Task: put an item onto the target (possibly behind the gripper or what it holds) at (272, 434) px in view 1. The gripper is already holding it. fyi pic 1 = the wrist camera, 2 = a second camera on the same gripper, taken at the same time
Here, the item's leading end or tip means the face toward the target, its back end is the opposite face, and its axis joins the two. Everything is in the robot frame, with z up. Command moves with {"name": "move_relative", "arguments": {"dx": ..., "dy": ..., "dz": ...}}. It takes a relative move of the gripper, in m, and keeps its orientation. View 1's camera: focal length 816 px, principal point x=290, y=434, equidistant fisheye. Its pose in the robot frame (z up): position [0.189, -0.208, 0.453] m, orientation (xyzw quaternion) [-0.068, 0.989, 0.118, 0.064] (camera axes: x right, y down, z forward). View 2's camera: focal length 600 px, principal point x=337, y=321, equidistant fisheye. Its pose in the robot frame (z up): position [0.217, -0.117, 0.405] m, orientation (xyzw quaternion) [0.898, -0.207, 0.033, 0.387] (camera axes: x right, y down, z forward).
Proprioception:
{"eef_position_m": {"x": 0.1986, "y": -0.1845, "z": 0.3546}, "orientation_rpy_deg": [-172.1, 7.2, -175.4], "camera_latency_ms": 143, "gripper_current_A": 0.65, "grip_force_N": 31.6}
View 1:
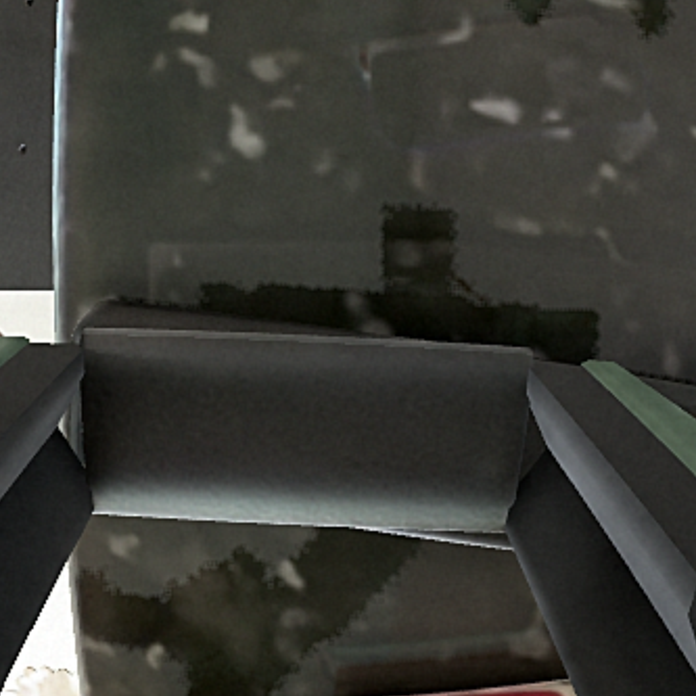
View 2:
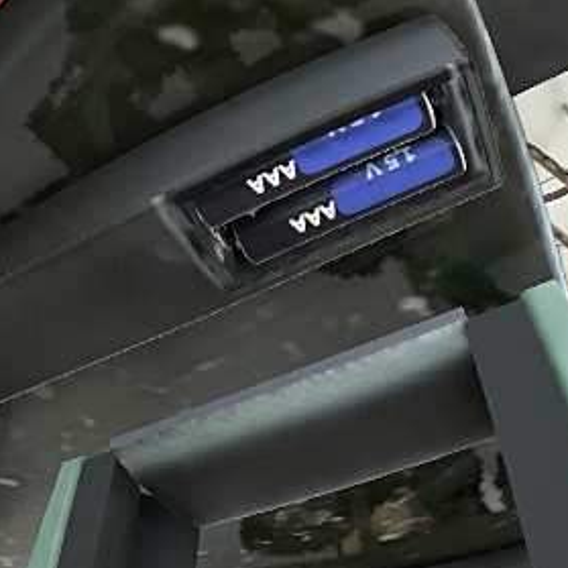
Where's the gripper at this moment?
{"x": 0.1986, "y": -0.1845, "z": 0.3546}
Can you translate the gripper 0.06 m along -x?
{"name": "move_relative", "arguments": {"dx": -0.0600, "dy": 0.0000, "dz": 0.0000}}
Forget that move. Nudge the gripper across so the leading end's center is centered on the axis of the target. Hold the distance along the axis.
{"name": "move_relative", "arguments": {"dx": 0.0088, "dy": 0.0101, "dz": 0.0000}}
